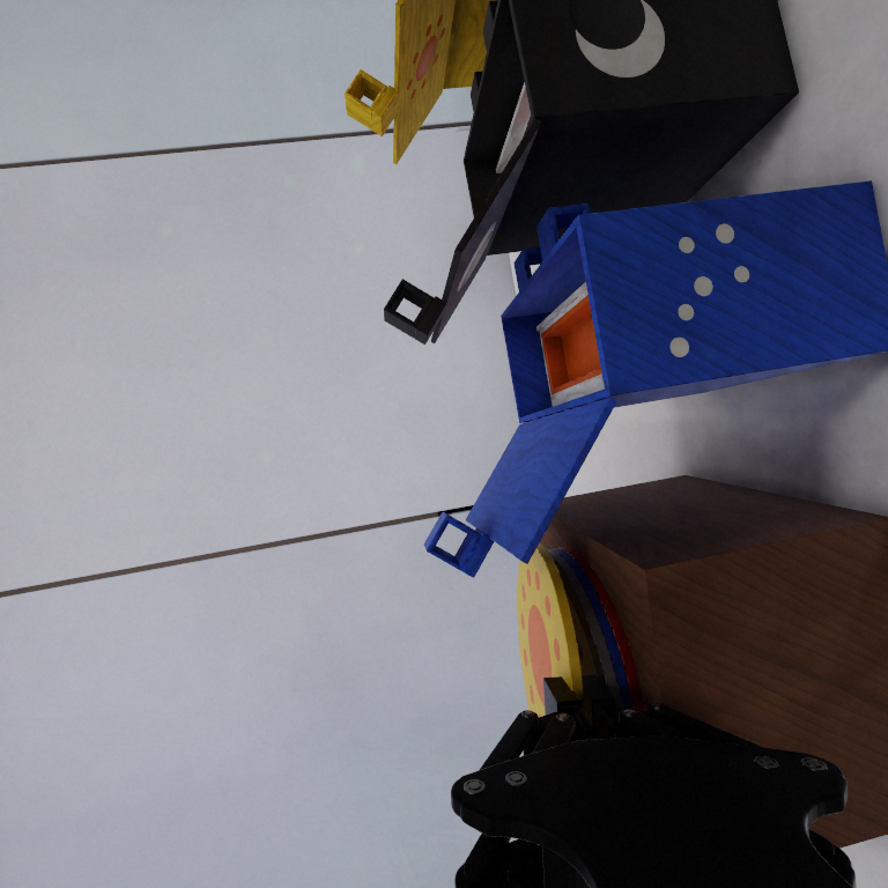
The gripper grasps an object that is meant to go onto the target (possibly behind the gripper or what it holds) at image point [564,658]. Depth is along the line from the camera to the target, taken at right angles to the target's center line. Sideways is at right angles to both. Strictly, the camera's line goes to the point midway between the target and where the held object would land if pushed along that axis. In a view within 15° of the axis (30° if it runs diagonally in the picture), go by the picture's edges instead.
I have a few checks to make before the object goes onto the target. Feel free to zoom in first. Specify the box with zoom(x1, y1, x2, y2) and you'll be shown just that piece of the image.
zoom(370, 458, 800, 888)
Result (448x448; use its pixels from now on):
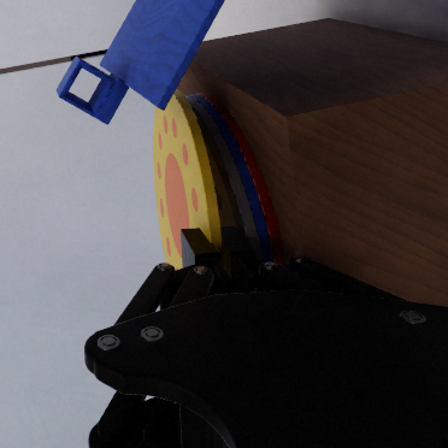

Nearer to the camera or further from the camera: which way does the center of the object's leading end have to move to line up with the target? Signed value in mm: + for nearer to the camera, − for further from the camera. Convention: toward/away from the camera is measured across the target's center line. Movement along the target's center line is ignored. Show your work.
Leading end at (185, 203), target at (202, 208)
Gap along the axis ≈ 7.5 mm
Pushed straight on, it lands at (203, 199)
Its miss has a component of 2.8 px nearer to the camera
Scale that way ≈ 0.62 px/mm
Offset = 2.8 / 0.62 = 4.5 mm
=> -4.5

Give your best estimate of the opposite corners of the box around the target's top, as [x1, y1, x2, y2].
[166, 97, 256, 339]

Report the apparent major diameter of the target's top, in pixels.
251 px

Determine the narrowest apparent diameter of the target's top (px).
59 px

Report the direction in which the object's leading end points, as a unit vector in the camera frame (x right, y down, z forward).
[1.00, -0.04, 0.06]

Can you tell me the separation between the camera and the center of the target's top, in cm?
24.3 cm

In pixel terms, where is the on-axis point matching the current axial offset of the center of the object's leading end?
(185, 212)

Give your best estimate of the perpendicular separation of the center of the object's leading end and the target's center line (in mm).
5.6 mm
